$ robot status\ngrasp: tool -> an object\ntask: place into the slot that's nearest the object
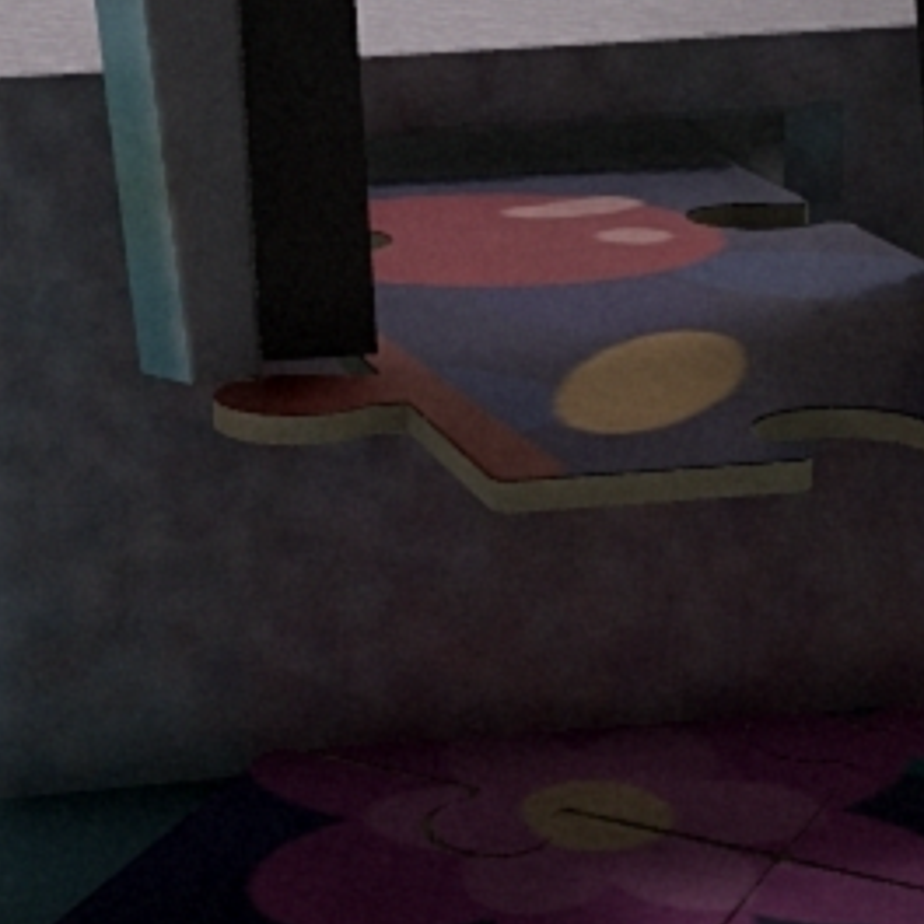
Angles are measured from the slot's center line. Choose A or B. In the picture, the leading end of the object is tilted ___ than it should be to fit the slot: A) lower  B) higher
A
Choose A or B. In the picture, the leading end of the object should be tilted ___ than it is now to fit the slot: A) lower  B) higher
B
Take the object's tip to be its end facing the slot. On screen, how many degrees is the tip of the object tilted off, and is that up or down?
5°, down
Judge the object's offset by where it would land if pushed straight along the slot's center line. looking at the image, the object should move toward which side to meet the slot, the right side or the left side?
the right side
